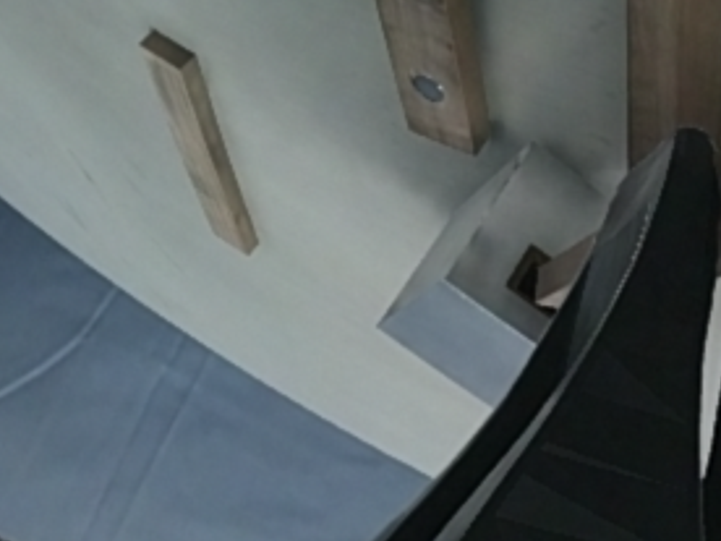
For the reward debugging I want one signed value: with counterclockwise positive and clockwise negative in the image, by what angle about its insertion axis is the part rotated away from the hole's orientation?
25°
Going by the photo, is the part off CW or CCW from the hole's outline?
It's off 25° CCW.
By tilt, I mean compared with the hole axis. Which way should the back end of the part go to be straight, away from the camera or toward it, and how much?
Away from the camera, 5 degrees.
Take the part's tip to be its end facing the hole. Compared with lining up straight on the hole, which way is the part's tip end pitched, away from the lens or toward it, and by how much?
Away from the lens, 5°
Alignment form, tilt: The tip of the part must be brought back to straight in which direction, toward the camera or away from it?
The tip must be brought back 5° toward the camera.
